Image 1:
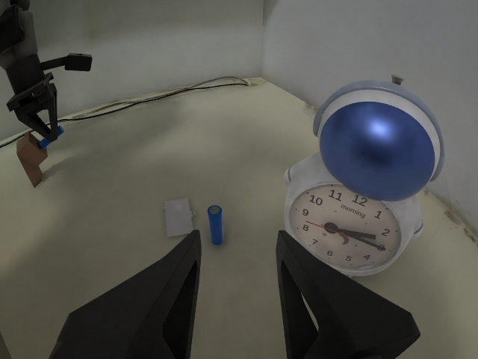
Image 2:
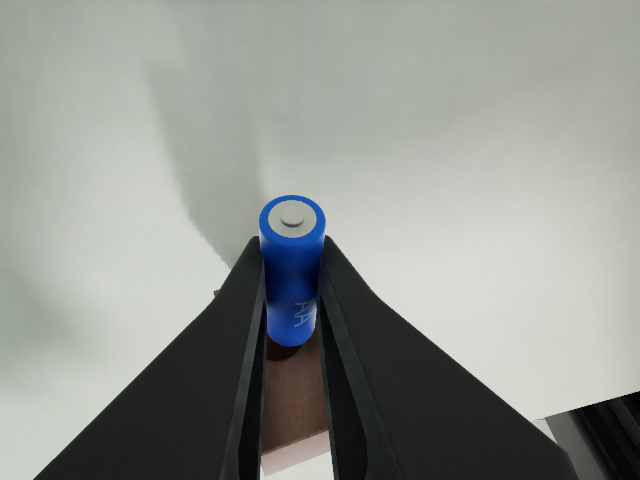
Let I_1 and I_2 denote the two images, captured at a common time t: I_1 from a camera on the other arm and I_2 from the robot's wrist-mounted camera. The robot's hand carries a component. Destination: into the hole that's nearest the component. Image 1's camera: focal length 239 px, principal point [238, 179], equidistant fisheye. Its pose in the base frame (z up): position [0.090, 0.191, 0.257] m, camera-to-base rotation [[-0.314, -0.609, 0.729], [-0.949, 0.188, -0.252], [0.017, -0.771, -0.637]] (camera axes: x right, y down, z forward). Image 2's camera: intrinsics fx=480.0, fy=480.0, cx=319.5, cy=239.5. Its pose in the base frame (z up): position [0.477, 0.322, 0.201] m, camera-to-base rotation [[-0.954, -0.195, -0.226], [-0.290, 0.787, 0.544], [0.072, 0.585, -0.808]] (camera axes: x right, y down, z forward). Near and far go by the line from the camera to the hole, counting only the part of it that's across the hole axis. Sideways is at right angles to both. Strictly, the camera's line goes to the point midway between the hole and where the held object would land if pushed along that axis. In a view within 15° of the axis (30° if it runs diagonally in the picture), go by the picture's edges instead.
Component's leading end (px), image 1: [41, 145]
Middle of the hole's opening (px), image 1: [39, 145]
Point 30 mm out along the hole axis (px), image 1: [51, 134]
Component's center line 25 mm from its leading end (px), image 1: [51, 137]
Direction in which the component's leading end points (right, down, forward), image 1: [-0.80, 0.55, -0.22]
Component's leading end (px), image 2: [290, 325]
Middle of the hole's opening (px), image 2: [277, 336]
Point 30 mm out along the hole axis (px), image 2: [275, 286]
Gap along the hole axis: 3.6 mm
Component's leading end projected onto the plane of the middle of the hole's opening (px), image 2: [290, 330]
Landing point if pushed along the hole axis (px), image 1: [40, 147]

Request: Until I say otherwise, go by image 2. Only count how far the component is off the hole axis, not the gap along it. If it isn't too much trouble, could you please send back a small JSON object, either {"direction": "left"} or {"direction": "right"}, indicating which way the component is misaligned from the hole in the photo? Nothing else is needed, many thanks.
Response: {"direction": "right"}

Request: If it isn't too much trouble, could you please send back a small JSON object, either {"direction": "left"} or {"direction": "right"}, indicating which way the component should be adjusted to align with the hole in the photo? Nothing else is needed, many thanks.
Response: {"direction": "left"}

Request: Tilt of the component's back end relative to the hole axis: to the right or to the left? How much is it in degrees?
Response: Right, 0.1°

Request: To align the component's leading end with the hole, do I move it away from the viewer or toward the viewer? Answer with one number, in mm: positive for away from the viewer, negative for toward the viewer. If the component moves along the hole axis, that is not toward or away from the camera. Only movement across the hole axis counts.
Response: -1.8

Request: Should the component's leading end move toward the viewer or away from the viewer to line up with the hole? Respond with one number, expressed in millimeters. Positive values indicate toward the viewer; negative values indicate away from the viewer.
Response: 1.8

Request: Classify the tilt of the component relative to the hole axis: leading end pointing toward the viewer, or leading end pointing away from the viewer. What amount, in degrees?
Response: Toward, 1.8°

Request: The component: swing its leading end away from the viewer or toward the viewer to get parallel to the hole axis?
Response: Away
